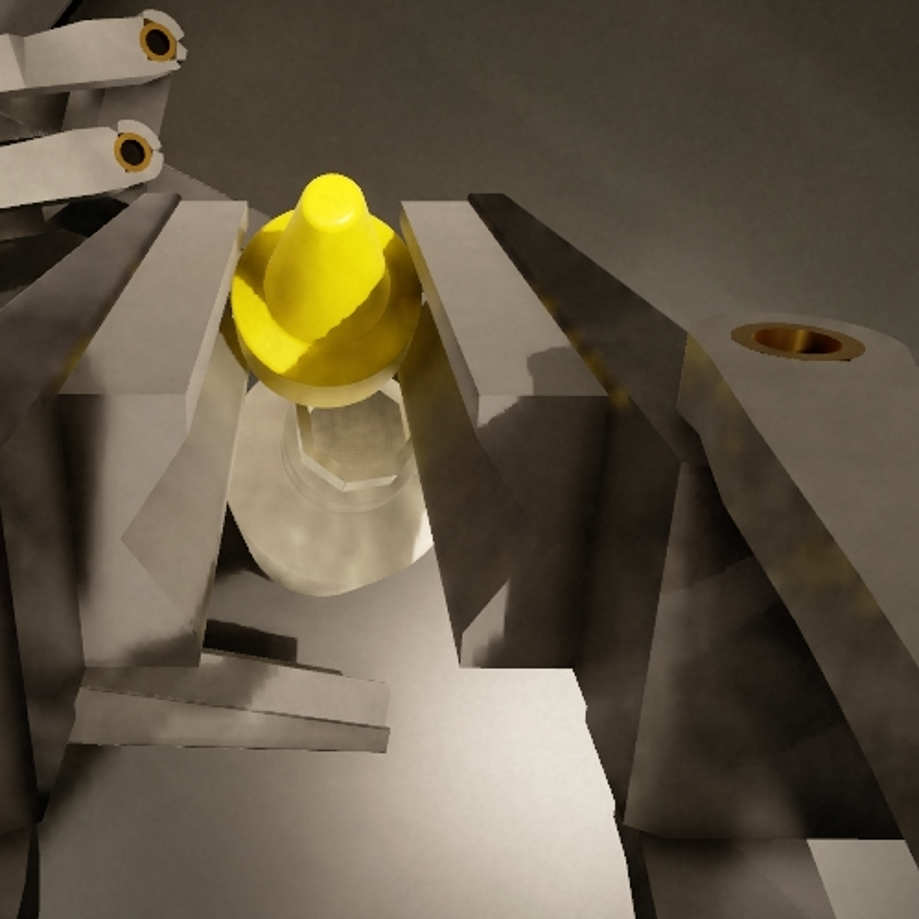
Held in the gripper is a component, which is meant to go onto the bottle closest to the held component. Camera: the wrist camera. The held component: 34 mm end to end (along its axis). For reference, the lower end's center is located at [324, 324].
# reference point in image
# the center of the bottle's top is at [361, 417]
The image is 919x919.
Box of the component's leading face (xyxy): [237, 242, 411, 409]
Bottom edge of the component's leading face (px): [324, 409]
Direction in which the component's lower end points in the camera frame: [0.00, 0.19, 0.98]

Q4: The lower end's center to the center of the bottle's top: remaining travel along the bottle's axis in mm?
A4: Hard to tell from nearly end-on: about 0 to 9 mm. A side view would settle it.
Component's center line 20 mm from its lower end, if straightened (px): [333, 268]
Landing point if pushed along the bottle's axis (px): [323, 328]

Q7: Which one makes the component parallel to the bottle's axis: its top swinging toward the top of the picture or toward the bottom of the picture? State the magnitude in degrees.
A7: 2° down

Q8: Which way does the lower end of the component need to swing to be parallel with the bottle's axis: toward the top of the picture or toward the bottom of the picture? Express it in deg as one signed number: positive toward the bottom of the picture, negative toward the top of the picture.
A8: -2

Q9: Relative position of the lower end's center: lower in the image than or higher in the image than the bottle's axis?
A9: Higher

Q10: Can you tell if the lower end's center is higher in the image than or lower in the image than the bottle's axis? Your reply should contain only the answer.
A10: Higher

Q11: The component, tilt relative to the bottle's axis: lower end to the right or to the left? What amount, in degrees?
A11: 1° right

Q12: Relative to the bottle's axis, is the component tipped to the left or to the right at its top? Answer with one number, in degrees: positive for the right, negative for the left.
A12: -1

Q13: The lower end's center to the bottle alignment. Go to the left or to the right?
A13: Right
